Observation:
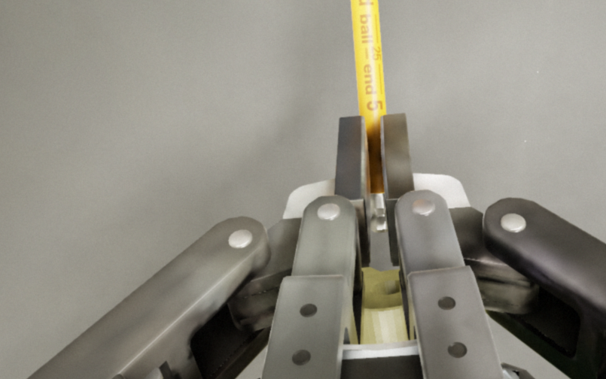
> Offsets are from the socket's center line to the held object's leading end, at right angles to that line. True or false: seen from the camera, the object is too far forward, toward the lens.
False
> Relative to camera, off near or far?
Far
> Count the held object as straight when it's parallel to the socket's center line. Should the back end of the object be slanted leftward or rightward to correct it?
It should be slanted leftward.
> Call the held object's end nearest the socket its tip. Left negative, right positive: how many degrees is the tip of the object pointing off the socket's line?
-5°
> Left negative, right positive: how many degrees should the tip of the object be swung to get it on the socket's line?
5°
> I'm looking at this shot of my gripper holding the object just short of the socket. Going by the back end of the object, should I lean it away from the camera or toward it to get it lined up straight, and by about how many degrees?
Toward the camera, 5°
